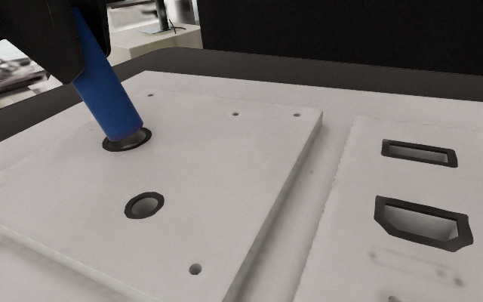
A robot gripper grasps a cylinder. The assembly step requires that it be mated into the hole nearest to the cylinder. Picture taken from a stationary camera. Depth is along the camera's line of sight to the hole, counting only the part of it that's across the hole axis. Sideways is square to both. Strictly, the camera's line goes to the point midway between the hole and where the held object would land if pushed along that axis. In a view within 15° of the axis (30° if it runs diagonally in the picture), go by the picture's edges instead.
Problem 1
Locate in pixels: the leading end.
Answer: (127,131)

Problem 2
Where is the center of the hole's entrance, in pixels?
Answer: (126,138)

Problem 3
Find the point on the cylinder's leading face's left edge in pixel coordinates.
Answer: (109,140)

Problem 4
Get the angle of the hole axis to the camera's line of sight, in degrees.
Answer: 62.8°

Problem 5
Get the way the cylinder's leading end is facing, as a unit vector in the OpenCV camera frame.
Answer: [0.33, 0.81, 0.49]

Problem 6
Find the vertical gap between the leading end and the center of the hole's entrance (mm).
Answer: 5.2 mm

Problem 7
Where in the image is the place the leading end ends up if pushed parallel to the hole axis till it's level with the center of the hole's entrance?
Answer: (130,141)

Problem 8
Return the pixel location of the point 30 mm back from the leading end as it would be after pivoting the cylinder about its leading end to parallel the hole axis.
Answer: (104,63)

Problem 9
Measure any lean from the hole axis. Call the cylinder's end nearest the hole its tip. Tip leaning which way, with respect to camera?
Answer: Toward the camera.

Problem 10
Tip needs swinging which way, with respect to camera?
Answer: Away from the camera.

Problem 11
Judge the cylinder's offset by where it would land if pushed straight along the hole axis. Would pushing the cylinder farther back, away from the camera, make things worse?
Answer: No

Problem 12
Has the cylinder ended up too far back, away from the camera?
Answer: No

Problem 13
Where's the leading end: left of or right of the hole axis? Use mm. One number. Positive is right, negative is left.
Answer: 1.0

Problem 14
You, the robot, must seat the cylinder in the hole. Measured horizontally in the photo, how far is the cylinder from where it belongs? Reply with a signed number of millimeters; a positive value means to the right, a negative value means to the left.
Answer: +1.0 mm

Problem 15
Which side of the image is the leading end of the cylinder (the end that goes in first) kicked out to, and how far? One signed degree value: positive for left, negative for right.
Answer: -12.4°

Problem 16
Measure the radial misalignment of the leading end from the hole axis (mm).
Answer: 3.9 mm
